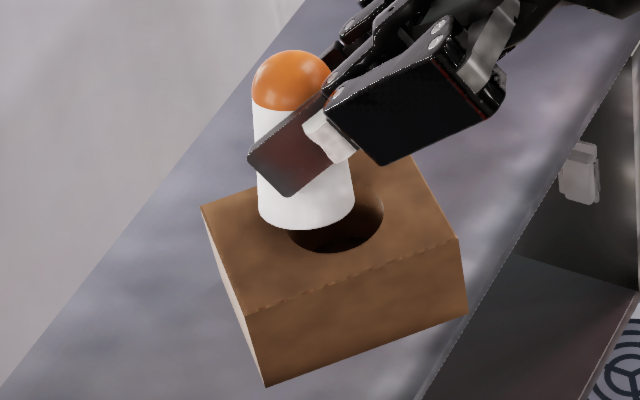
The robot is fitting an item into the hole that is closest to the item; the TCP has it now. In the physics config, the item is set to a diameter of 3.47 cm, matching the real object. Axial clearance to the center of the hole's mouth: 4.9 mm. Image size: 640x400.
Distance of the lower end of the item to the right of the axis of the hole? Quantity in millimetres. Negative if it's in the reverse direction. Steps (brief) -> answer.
Bottom at (306, 205), hole at (334, 215)
Gap along the axis ≈ 4.9 mm
Pushed straight in, it lands at (309, 214)
Its miss has a component of 24.2 px to the left
Scale that way ≈ 2.77 px/mm
Offset = 24.2 / 2.77 = 8.7 mm
Final answer: -8.7
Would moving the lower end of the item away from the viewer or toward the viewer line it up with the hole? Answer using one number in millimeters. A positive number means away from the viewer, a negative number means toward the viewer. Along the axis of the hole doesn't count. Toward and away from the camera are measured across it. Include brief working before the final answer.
Bottom at (306, 205), hole at (334, 215)
Gap along the axis ≈ 4.9 mm
Pushed straight in, it lands at (309, 214)
Its miss has a component of 6.9 px away from the viewer
Scale that way ≈ 1.99 px/mm
Offset = 6.9 / 1.99 = 3.5 mm
Final answer: -3.5
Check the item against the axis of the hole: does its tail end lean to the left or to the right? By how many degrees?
6° right
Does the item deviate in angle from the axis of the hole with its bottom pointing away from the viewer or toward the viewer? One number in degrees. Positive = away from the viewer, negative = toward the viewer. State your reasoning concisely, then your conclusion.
Bottom at (306, 205)
50 mm back along its center line: (292, 81)
If it were straight, that would be at (282, 104)
The difference has a component of 24.3 px away from the viewer
At about 1.94 px/mm, that's 24.3 / 1.94 = 12.5 mm
Its tail end leans asin(12.5 / 50) = 14° that way, so its bottom points toward the viewer
Final answer: -14
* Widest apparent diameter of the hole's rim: 100 px
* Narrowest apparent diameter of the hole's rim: 72 px
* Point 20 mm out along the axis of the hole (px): (325, 177)
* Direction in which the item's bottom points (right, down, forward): [0.09, 0.86, 0.51]
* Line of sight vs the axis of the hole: 44°
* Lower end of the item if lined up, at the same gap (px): (332, 206)
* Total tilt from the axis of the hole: 16°
